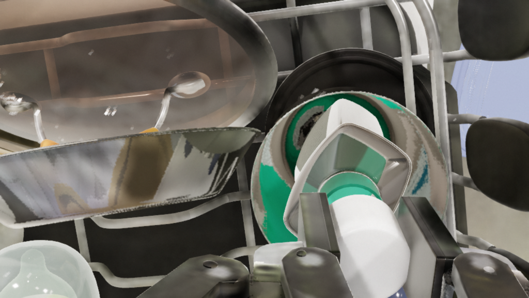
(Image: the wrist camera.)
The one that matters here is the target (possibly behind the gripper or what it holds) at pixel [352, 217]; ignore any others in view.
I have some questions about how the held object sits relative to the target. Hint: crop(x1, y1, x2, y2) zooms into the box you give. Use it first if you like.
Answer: crop(290, 130, 450, 290)
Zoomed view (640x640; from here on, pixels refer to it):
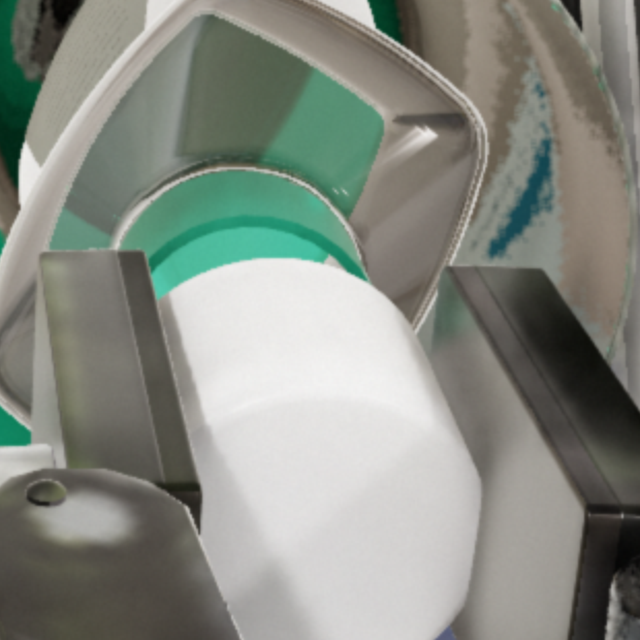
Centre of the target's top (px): [249, 347]
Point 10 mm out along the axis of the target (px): [257, 388]
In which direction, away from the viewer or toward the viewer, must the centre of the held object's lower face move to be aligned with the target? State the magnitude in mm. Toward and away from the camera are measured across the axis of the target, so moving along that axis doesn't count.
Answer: Toward, 2 mm
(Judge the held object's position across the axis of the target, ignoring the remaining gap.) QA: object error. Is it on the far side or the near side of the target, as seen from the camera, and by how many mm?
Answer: Far side, 2 mm
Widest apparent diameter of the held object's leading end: 332 px
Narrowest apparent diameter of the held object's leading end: 285 px
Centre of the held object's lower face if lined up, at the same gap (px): [256, 384]
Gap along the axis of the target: 9 mm
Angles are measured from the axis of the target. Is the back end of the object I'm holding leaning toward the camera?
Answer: No.
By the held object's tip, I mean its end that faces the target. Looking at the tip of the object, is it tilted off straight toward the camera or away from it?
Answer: Toward
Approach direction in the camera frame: [0.08, -0.17, 0.98]
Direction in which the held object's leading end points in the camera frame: [-0.02, -0.38, 0.93]
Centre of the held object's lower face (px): [265, 405]
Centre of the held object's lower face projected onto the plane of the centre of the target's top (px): [257, 367]
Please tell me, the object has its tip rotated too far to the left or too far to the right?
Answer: Too far to the left.
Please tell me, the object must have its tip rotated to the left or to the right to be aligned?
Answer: To the right.
